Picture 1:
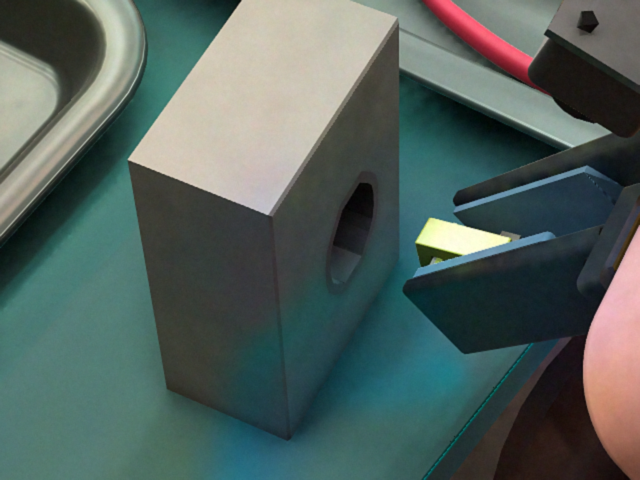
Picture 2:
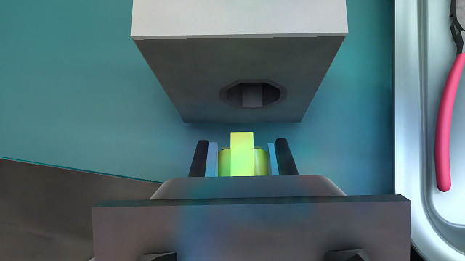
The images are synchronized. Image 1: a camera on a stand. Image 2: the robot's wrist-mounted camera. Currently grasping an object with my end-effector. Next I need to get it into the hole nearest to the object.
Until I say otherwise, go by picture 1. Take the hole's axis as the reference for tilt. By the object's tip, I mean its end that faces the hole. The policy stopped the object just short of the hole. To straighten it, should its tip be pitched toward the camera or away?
Its tip should be pitched toward the camera.

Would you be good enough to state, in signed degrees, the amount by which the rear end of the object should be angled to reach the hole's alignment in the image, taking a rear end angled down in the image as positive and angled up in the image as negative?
+6°

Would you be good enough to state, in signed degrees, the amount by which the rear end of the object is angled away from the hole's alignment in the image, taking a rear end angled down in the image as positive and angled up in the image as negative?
-6°

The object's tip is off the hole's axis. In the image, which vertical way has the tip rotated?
Down

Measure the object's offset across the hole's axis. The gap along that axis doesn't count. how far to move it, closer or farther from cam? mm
farther, 7.6 mm

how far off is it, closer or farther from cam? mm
closer, 7.6 mm

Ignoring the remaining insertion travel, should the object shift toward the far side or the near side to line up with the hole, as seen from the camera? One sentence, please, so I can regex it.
It should shift toward the far side.
